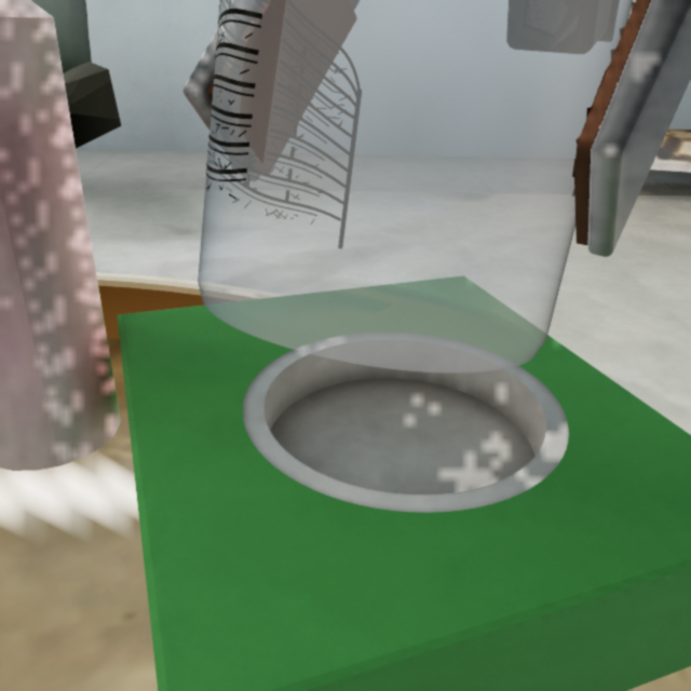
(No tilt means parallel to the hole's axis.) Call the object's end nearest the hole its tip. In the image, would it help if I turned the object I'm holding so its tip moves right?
Yes

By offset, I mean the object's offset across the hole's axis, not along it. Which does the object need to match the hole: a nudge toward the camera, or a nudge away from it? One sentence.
It needs a nudge away from the camera.

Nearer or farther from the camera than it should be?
nearer

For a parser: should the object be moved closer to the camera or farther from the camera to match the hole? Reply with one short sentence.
It should be moved farther from the camera.

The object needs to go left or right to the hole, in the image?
Right

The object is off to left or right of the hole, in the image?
Left

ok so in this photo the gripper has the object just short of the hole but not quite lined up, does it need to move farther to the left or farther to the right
farther to the right

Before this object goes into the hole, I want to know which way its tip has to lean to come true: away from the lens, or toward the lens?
Away from the lens

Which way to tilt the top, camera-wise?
Toward the camera.
